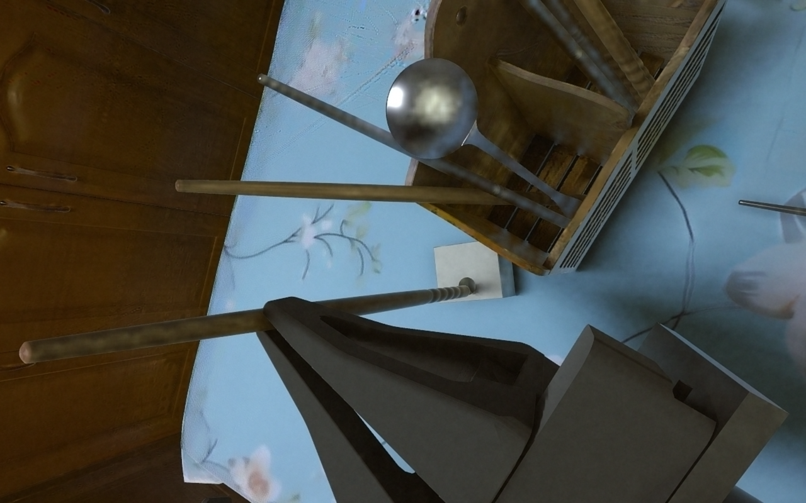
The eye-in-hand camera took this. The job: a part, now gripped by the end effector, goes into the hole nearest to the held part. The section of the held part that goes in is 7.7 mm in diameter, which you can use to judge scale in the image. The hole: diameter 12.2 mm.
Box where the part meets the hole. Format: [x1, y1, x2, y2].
[420, 240, 520, 340]
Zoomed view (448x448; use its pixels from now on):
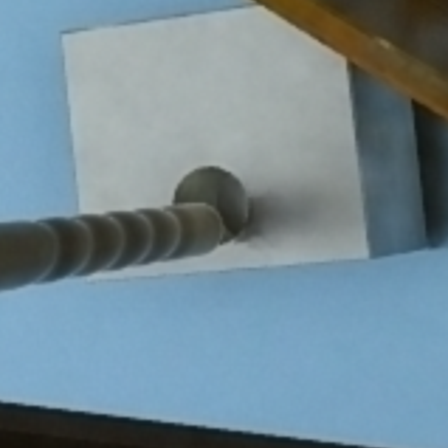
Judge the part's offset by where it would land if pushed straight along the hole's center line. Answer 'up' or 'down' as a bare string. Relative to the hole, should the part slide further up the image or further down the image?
up
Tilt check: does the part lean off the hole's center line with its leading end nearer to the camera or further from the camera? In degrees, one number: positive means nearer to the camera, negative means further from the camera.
-1
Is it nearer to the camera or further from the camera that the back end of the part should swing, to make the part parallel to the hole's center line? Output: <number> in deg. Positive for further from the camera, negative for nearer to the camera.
1
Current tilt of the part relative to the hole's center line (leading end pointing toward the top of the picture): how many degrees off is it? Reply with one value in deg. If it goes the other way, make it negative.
1
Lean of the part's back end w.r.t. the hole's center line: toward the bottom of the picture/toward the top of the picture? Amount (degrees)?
down, 1°
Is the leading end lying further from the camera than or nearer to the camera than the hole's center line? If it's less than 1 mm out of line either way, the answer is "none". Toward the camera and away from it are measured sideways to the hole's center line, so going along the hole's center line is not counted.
nearer
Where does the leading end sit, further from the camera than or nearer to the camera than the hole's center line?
nearer
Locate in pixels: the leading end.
x=199, y=228
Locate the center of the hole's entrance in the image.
x=210, y=206
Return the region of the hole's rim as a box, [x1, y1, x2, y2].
[172, 166, 249, 246]
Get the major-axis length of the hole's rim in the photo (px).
81 px
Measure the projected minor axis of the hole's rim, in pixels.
76 px
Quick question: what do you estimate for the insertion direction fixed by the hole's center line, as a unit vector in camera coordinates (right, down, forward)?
[0.46, 0.05, 0.89]
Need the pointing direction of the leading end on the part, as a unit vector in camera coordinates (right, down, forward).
[0.44, 0.04, 0.90]
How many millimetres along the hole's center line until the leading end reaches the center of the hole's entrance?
12 mm
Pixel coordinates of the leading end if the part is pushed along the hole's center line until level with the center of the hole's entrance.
x=226, y=226
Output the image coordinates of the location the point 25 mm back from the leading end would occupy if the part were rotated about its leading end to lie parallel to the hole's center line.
x=137, y=235
